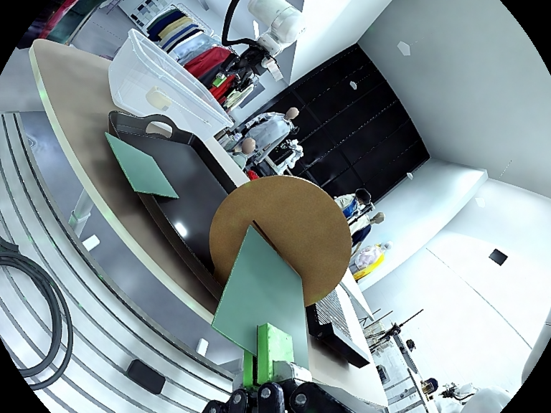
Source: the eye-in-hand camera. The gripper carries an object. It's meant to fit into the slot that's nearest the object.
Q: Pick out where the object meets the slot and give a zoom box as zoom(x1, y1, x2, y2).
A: zoom(200, 200, 350, 350)
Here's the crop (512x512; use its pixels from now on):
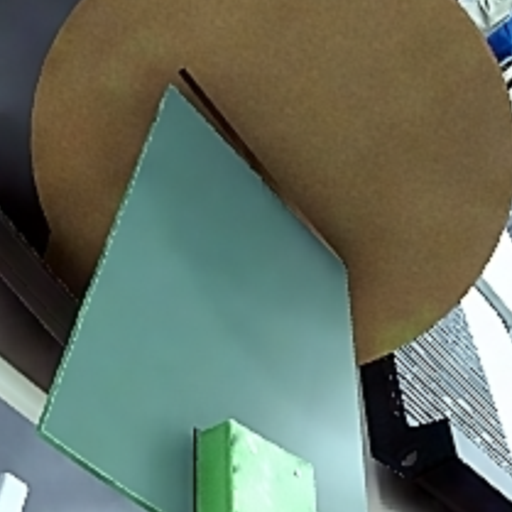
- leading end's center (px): (261, 183)
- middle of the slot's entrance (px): (265, 174)
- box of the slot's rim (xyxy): [177, 67, 348, 271]
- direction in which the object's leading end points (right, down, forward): [0.04, -0.32, 0.95]
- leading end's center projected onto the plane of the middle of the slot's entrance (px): (265, 173)
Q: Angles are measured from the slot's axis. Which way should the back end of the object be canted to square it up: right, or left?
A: It should be canted left.
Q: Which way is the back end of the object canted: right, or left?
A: It's canted right.
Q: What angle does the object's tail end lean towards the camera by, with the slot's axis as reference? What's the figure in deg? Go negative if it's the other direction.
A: -8
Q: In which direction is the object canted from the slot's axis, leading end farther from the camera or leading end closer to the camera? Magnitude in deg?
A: 8° closer
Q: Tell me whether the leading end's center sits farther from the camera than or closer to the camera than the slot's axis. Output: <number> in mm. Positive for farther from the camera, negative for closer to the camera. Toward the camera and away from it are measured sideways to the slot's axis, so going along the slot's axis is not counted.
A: -0.2
